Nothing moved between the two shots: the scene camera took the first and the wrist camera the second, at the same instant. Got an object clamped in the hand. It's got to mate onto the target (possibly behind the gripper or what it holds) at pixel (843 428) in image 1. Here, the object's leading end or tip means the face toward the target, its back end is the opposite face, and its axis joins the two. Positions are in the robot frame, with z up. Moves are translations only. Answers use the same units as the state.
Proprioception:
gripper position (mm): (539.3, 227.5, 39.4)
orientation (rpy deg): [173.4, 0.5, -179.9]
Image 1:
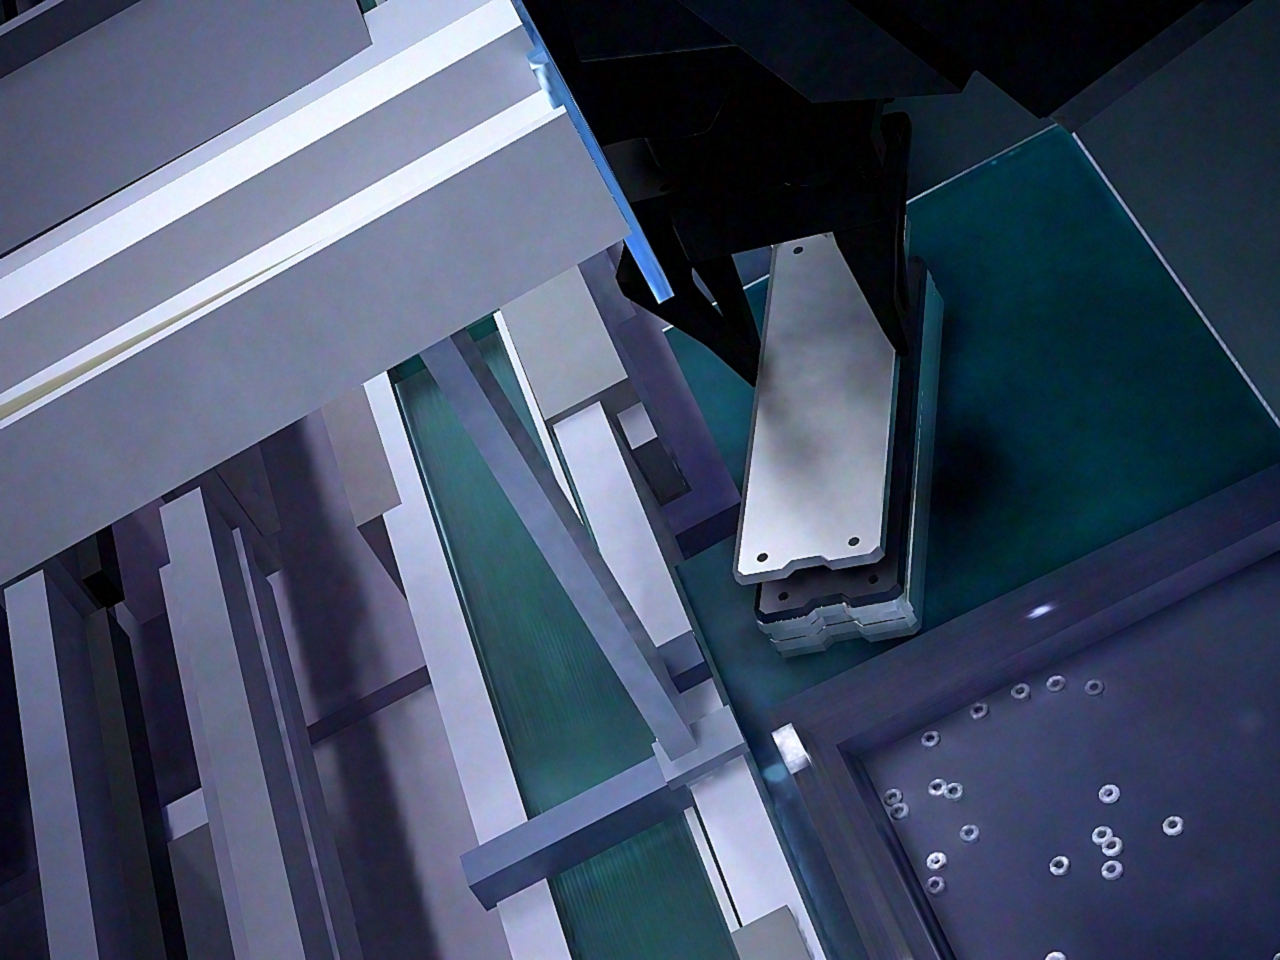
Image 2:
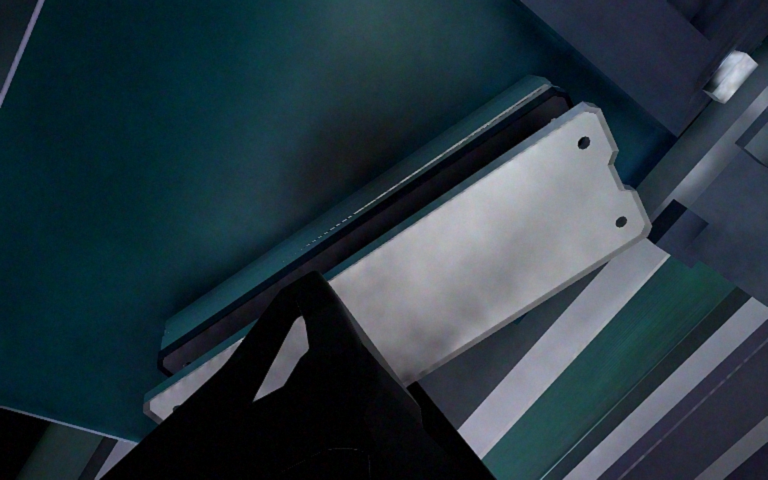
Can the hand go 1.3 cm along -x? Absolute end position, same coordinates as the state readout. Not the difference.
(526.3, 227.5, 39.4)
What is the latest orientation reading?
[173.4, 0.5, -179.9]
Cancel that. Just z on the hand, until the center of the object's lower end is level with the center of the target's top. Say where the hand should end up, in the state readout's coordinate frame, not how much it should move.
(539.3, 227.5, 21.5)
